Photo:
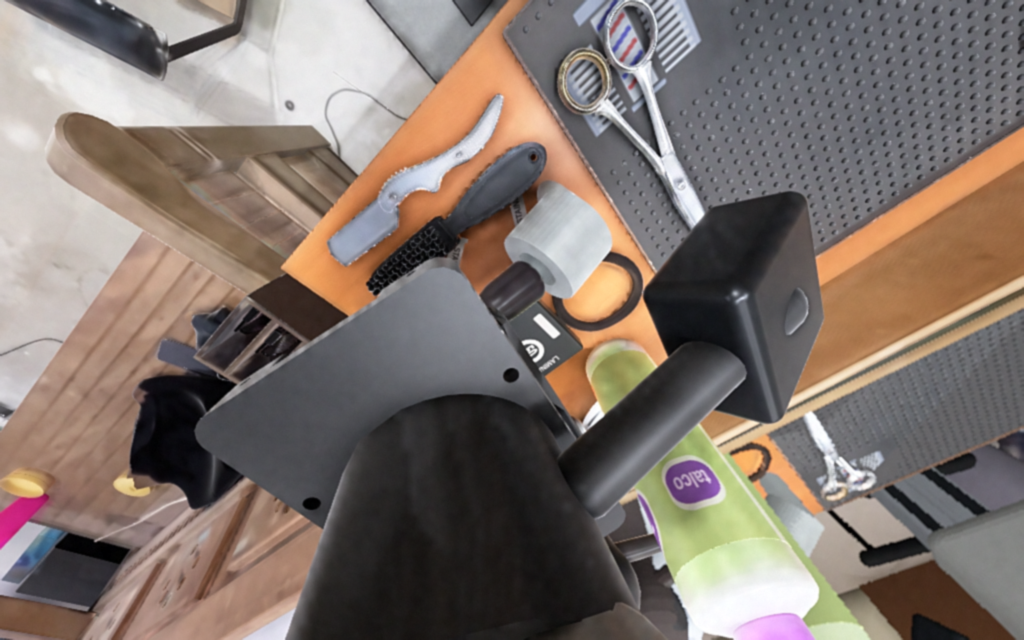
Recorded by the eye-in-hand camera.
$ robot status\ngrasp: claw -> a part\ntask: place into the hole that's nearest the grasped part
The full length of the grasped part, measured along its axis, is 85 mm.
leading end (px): (535, 274)
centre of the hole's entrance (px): (537, 269)
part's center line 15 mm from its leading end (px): (514, 290)
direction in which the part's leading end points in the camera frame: [0.76, -0.61, 0.21]
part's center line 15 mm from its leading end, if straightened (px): (518, 294)
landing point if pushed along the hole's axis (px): (538, 270)

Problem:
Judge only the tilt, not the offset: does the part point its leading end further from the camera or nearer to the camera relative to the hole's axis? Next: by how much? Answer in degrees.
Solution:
further, 1.9°

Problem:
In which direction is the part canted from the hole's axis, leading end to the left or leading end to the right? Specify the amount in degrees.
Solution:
right, 10.7°

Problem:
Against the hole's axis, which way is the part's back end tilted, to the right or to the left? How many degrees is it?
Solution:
left, 10.7°
